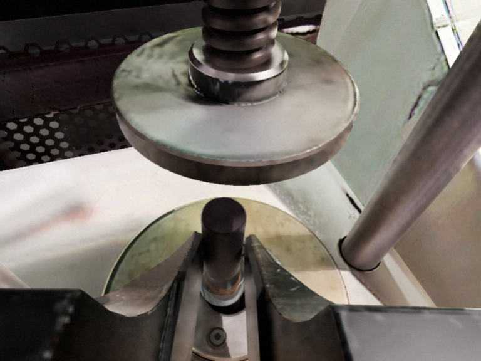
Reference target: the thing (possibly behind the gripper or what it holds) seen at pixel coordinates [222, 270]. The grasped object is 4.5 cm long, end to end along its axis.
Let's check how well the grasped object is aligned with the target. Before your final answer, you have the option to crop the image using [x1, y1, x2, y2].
[140, 210, 290, 360]
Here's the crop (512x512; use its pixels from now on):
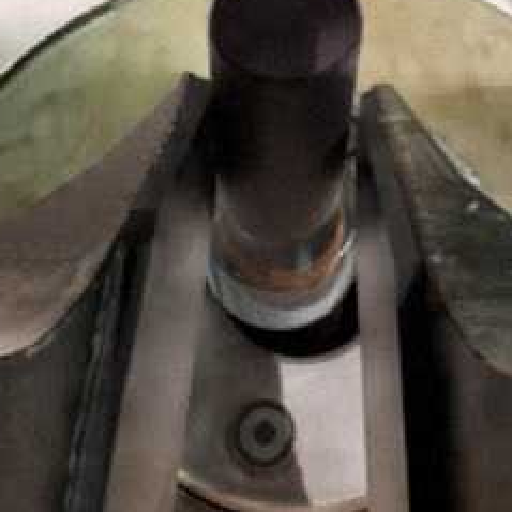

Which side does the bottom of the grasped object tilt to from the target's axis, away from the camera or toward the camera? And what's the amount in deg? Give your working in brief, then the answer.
If it were straight, the grasped object would be seen about 26° from end-on
It's seen about 24° from end-on
Its upper end leans 26 - 24 = 2° toward the camera, so its bottom points away from the camera
Answer: 2° away

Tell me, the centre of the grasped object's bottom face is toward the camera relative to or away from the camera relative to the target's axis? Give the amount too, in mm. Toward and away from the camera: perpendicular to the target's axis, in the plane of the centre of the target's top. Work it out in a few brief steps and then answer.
Bottom at (280, 184), target at (282, 205)
Gap along the axis ≈ 2.3 mm
Pushed straight on, it lands at (280, 191)
Its miss has a component of 13.9 px away from the camera
Scale that way ≈ 6.43 px/mm
Offset = 13.9 / 6.43 = 2.2 mm
Answer: 2.2 mm away

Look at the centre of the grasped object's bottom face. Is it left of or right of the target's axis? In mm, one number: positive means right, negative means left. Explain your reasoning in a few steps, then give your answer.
Bottom at (280, 184), target at (282, 205)
Gap along the axis ≈ 2.3 mm
Pushed straight on, it lands at (280, 191)
Its miss has a component of 2.0 px left
Scale that way ≈ 6.82 px/mm
Offset = 2.0 / 6.82 = 0.3 mm
Answer: -0.3
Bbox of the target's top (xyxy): [200, 131, 364, 286]
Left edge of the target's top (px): (198, 204)
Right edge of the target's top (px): (365, 205)
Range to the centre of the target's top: 16.1 cm
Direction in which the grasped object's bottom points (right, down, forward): [-0.06, 0.63, 0.77]
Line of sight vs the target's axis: 24°
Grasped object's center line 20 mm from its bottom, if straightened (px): (281, 116)
